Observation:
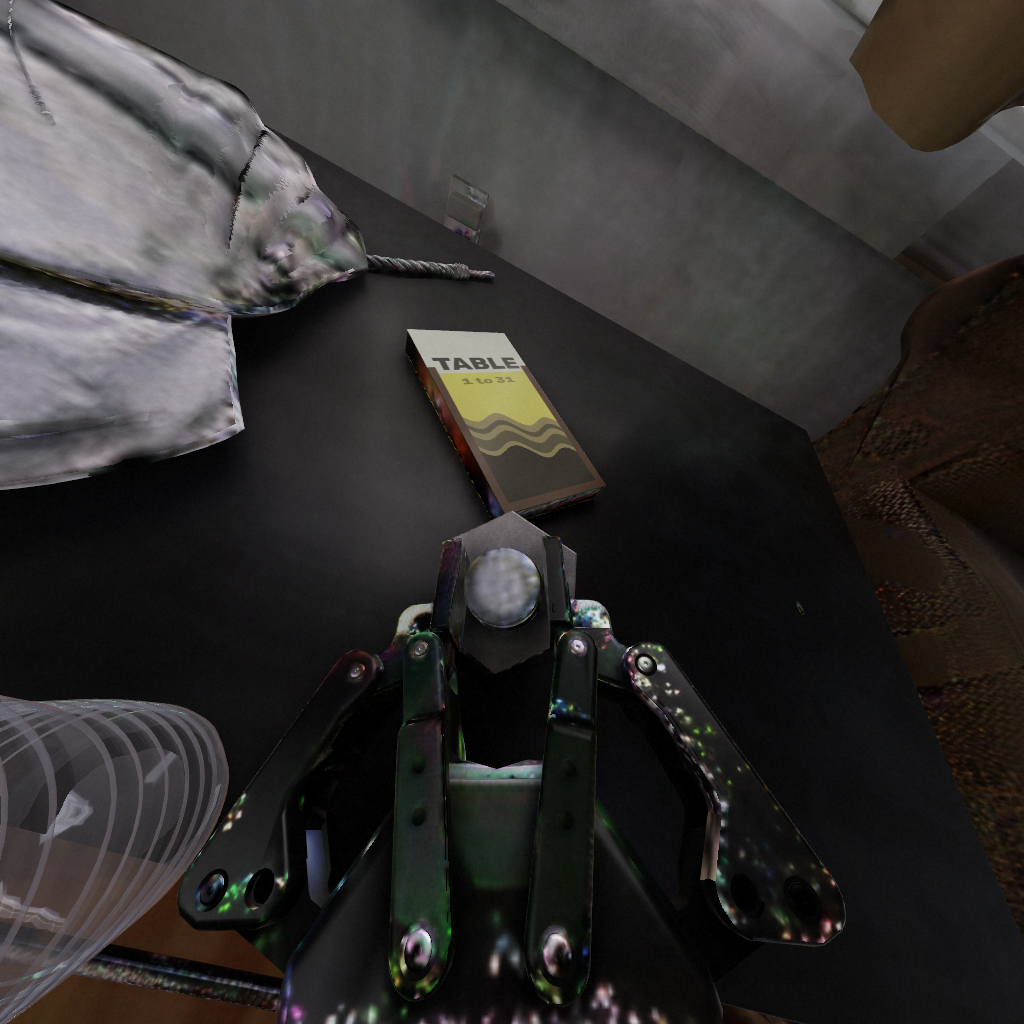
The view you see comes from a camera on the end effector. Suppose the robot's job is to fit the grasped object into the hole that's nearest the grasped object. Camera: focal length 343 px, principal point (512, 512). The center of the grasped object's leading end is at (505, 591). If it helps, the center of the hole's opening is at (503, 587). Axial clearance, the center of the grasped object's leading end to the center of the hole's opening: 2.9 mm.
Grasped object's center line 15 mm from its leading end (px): (501, 586)
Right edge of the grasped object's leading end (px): (543, 591)
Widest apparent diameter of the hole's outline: 82 px
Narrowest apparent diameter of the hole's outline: 79 px
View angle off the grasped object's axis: 9.2°
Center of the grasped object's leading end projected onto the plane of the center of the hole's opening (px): (506, 592)
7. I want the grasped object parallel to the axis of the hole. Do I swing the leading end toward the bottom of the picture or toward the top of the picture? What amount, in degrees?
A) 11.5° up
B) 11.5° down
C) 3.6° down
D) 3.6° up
D
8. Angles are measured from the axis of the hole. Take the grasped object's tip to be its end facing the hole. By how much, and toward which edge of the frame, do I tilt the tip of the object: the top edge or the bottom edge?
3.6° toward the top edge
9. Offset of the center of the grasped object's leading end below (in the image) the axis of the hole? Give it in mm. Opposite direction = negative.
1.9
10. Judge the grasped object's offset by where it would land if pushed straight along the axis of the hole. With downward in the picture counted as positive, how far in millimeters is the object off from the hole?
+1.9 mm
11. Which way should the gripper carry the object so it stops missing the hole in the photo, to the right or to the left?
It should carry it to the left.
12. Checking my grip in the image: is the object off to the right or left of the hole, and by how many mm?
Right, 1.1 mm
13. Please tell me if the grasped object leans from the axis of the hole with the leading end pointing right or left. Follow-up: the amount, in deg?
Left, 1.6°
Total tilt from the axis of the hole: 4.0°
